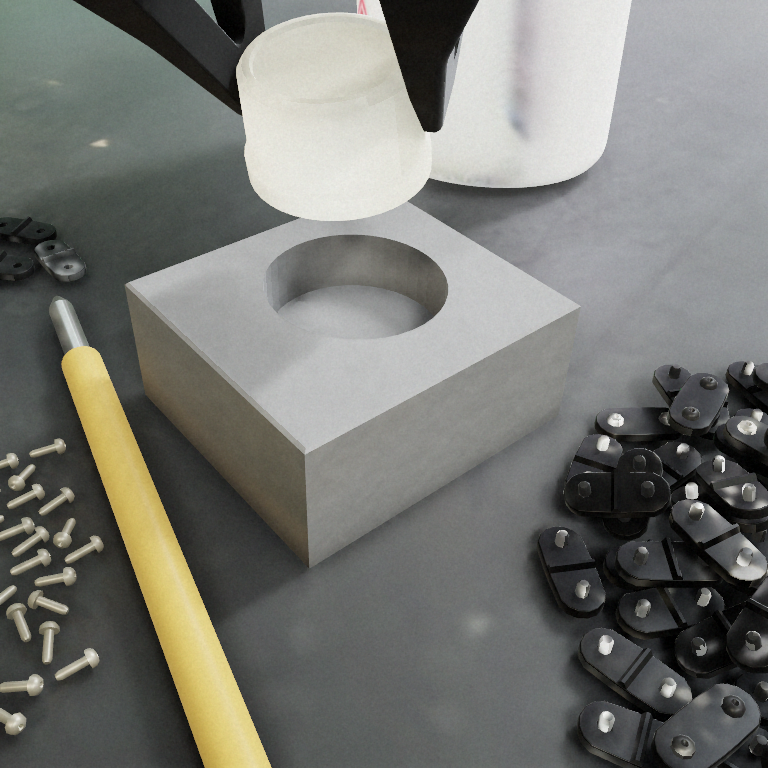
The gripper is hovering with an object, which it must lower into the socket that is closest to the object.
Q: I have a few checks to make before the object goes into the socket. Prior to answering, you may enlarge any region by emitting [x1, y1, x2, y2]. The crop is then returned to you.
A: [120, 0, 560, 440]
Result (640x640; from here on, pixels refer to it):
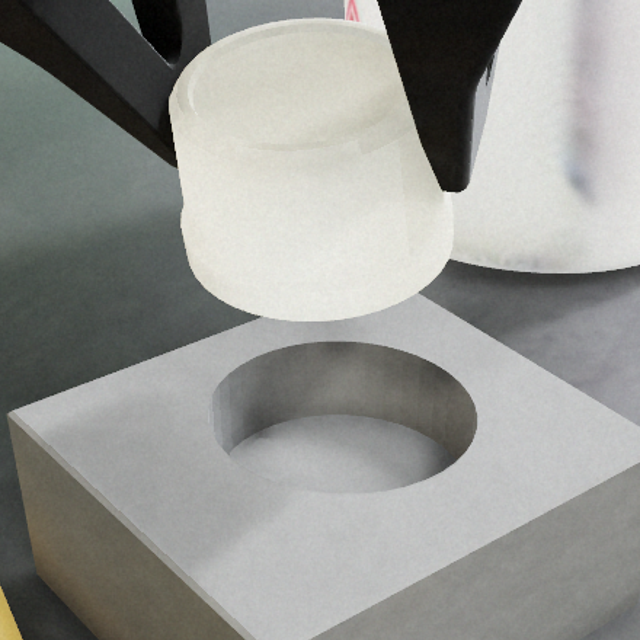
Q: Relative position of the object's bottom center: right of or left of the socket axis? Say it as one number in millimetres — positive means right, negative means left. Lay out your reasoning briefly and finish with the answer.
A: Bottom at [320, 240], socket at [343, 411]
Gap along the axis ≈ 29.1 mm
Pushed straight in, it lands at [320, 404]
Its miss has a component of 22.3 px left
Scale that way ≈ 6.15 px/mm
Offset = 22.3 / 6.15 = 3.6 mm
So: -3.6
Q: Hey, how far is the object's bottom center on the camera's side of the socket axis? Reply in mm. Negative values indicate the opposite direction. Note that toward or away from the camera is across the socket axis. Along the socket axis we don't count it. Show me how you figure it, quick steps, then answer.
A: Bottom at [320, 240], socket at [343, 411]
Gap along the axis ≈ 29.1 mm
Pushed straight in, it lands at [320, 404]
Its miss has a component of 6.7 px away from the camera
Scale that way ≈ 3.45 px/mm
Offset = 6.7 / 3.45 = 1.9 mm
So: -1.9
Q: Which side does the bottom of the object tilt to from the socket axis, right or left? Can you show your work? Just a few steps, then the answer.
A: Bottom at [320, 240]
20 mm back along its center line: [304, 119]
If it were straight, that would be at [319, 108]
The difference has a component of 14.4 px left
At about 7.25 px/mm, that's 14.4 / 7.25 = 2.0 mm
Its back end leans asin(2.0 / 20) = 6° that way, so its bottom points right
So: Right
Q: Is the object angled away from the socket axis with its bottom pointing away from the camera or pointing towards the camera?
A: Away
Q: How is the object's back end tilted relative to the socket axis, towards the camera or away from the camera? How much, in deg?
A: Towards, 9 deg
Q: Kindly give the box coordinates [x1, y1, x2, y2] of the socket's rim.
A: [208, 341, 477, 493]
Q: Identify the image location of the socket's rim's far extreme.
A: [342, 340]
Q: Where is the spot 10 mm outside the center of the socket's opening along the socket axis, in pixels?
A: [343, 358]
